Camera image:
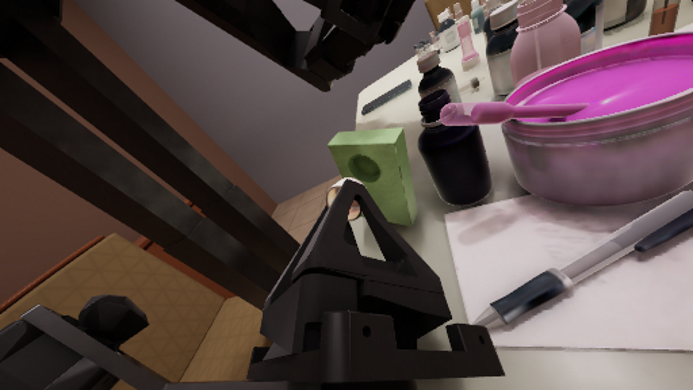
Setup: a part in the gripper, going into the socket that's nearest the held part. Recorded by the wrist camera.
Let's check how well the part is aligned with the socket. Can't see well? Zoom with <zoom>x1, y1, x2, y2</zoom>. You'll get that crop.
<zoom>300, 110, 440, 250</zoom>
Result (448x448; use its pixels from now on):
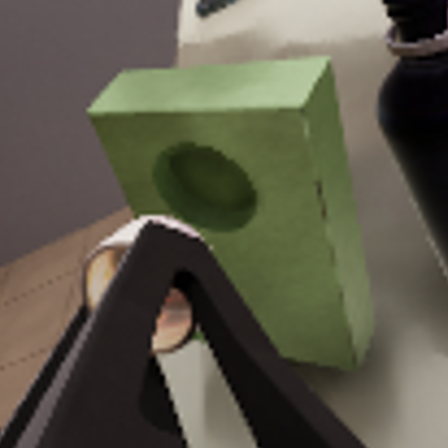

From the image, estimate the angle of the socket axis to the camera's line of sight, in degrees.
48.2°

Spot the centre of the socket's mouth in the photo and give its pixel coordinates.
(203, 189)

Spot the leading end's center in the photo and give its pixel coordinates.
(167, 267)

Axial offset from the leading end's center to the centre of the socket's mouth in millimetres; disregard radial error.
33.0 mm

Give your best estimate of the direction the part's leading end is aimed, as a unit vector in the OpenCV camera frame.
[0.44, -0.49, 0.75]

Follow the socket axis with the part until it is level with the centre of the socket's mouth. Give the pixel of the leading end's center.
(221, 180)

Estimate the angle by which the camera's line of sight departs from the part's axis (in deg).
39.7°

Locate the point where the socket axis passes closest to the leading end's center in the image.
(149, 274)

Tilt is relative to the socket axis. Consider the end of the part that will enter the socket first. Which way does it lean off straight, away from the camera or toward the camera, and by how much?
Away from the camera, 16.1°

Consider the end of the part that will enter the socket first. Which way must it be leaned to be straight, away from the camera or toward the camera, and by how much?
Toward the camera, 16.1°

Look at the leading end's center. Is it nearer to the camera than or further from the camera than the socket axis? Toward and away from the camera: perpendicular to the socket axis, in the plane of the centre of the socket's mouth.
nearer

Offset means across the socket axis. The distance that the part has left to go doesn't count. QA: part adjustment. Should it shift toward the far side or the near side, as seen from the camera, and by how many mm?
Far side, 6.7 mm
